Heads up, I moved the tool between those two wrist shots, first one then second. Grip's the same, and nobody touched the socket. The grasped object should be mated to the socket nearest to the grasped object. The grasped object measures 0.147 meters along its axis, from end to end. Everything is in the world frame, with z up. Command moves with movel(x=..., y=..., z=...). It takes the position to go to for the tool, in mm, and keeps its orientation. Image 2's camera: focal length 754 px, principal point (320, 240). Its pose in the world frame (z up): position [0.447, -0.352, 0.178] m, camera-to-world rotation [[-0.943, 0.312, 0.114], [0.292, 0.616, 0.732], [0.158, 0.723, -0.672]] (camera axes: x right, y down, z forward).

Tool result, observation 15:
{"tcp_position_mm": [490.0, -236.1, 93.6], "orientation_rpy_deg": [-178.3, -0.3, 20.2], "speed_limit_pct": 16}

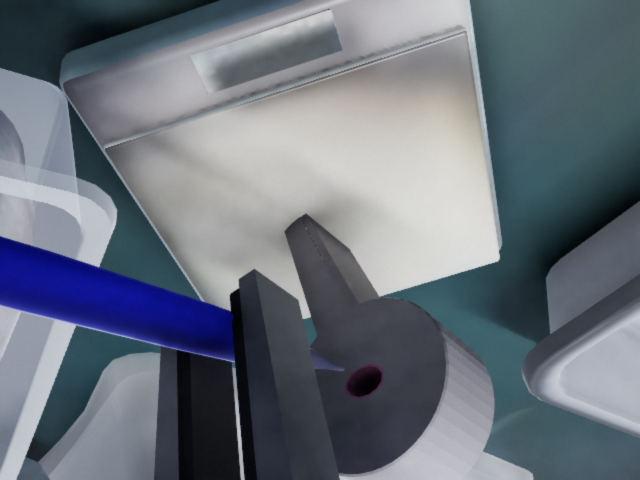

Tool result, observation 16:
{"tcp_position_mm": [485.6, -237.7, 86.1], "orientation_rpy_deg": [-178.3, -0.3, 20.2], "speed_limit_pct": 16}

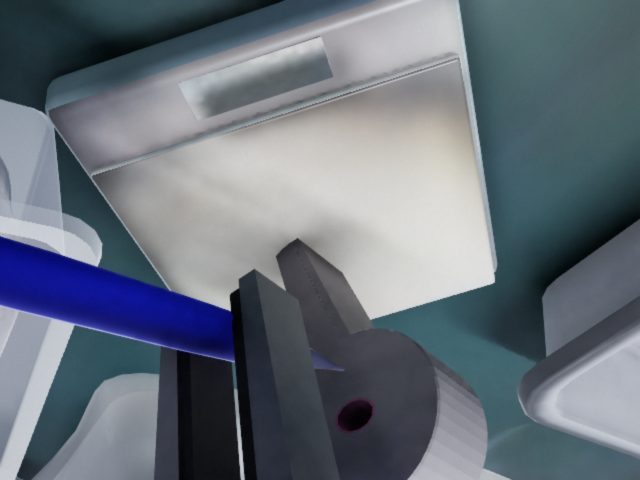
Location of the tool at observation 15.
[490.0, -236.1, 93.6]

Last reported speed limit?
16%

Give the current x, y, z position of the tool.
[485.6, -237.7, 86.1]

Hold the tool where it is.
movel(x=485.6, y=-237.7, z=86.1)
